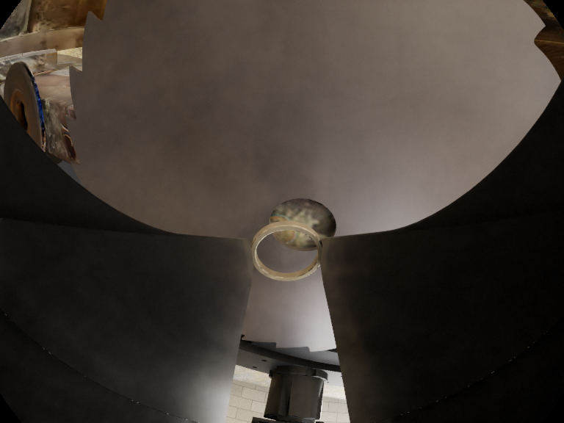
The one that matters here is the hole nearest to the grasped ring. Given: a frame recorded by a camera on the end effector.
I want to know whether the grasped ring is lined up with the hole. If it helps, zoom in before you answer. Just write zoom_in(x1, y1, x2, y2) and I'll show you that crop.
zoom_in(230, 150, 390, 310)
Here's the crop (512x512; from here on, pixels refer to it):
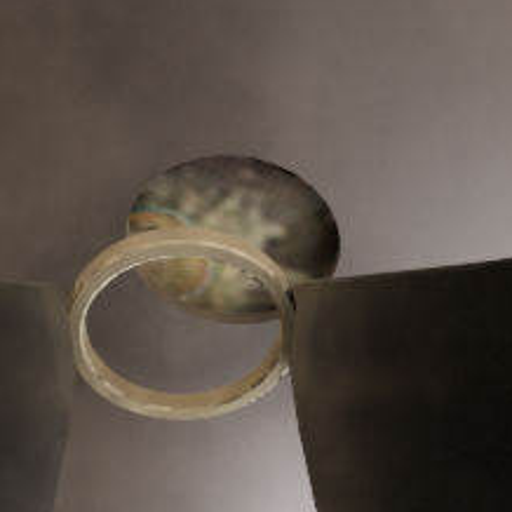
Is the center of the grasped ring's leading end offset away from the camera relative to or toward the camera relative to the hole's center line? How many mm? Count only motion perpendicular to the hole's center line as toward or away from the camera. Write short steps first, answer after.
Leading end at [182, 324], hole at [232, 247]
Gap along the axis ≈ 12.8 mm
Pushed straight in, it lands at [194, 261]
Its miss has a component of 20.3 px away from the camera
Scale that way ≈ 5.36 px/mm
Offset = 20.3 / 5.36 = 3.8 mm
Answer: Away, 3.8 mm
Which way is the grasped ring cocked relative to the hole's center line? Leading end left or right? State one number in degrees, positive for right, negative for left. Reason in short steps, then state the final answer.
Leading end at [182, 324]
10 mm back along its center line: [182, 375]
If it were straight, that would be at [170, 381]
The difference has a component of 10.8 px right
At about 8.23 px/mm, that's 10.8 / 8.23 = 1.3 mm
Its tail end leans asin(1.3 / 10) = 7° that way, so its leading end points left
Answer: -7
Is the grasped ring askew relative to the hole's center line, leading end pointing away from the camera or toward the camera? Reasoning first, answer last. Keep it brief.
If it were straight, the grasped ring would be seen about 46° from end-on
It's seen about 39° from end-on
Its tail end leans 46 - 39 = 7° toward the camera, so its leading end points away from the camera
Answer: Away
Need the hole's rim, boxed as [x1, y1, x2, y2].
[126, 155, 340, 323]
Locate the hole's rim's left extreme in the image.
[125, 229]
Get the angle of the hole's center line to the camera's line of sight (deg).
39°
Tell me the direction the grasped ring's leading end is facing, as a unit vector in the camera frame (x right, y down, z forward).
[0.01, -0.49, 0.87]
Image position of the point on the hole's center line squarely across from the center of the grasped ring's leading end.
[223, 310]
